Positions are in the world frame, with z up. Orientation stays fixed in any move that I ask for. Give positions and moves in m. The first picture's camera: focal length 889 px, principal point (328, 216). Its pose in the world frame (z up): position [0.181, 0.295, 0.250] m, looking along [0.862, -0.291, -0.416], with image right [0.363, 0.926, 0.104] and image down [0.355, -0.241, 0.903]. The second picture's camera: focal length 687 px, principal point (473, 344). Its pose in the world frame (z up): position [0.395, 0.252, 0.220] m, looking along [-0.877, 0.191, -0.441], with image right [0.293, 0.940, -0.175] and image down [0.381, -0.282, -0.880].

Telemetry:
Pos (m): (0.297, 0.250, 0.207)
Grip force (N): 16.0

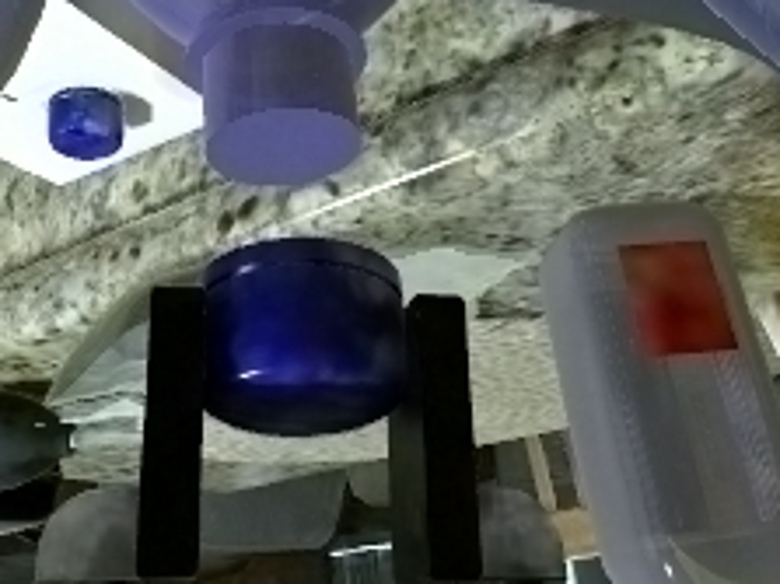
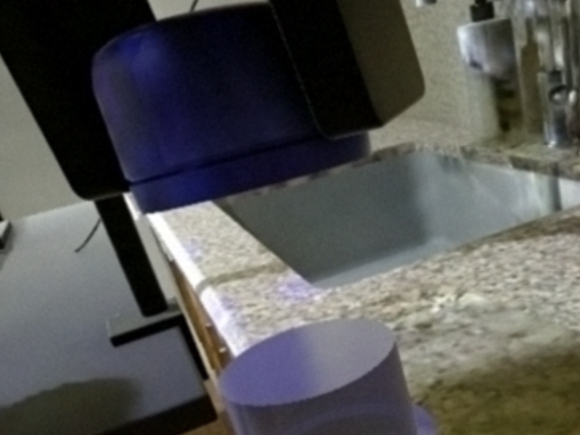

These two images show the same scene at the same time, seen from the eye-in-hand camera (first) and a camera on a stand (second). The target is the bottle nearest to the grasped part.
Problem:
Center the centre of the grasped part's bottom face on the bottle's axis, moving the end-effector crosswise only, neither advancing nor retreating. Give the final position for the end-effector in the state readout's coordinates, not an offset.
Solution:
(0.299, 0.249, 0.207)
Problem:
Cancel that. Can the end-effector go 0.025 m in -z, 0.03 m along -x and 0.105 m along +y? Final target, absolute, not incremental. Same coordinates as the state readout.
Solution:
(0.267, 0.355, 0.182)
